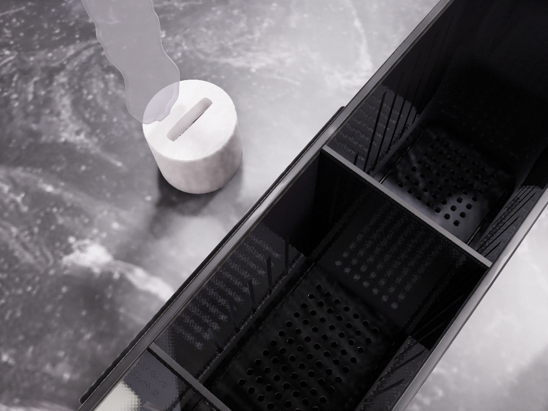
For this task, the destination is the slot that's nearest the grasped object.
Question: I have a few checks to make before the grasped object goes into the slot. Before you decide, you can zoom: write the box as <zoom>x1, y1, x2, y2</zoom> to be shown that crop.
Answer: <zoom>30, 0, 250, 220</zoom>
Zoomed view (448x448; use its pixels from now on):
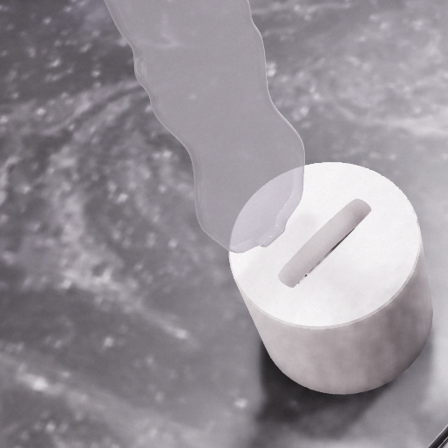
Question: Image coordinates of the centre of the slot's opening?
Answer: (324, 241)
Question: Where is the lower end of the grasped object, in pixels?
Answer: (272, 239)
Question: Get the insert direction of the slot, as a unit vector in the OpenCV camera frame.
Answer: [0.03, 0.39, 0.92]
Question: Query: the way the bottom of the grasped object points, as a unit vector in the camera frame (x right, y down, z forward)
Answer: [0.12, 0.54, 0.83]
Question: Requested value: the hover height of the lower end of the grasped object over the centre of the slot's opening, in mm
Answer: 1.2
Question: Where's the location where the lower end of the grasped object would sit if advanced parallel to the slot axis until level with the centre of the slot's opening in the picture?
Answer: (274, 242)
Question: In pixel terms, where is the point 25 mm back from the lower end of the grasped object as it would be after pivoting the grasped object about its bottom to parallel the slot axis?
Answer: (247, 173)
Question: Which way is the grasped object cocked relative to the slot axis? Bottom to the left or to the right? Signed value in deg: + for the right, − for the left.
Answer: 1
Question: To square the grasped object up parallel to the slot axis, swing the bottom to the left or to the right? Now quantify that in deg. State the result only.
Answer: 1° left
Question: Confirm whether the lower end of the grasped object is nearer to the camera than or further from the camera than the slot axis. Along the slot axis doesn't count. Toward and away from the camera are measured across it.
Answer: further
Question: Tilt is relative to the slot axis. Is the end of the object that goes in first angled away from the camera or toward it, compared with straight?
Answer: toward
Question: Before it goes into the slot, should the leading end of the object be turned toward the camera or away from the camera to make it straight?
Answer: away
